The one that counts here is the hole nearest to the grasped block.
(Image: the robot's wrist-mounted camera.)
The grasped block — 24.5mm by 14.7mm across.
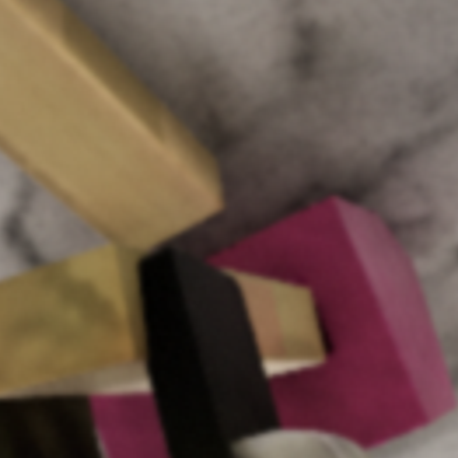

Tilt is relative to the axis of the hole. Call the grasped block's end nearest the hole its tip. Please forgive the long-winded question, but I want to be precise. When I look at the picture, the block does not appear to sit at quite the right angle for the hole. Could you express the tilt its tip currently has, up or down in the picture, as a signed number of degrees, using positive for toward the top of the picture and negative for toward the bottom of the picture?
-3°

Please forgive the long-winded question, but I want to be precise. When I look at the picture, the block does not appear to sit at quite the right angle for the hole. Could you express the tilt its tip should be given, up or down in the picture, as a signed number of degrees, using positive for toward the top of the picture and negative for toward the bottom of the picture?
+3°

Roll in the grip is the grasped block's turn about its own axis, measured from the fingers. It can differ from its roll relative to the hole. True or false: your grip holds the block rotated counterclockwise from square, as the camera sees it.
False

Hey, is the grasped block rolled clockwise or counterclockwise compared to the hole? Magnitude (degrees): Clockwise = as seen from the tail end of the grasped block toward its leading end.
10° clockwise

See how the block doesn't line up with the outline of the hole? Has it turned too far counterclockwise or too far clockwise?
clockwise
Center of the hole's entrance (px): (262, 338)
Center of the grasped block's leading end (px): (261, 339)
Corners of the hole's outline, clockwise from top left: (193, 327), (303, 274), (335, 350), (222, 400)
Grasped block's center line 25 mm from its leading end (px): (207, 335)
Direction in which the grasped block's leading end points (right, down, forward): [0.42, 0.07, 0.91]
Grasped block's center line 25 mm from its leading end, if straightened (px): (209, 343)
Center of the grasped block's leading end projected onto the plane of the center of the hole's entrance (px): (269, 339)
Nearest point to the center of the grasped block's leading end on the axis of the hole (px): (253, 339)
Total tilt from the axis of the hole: 3°
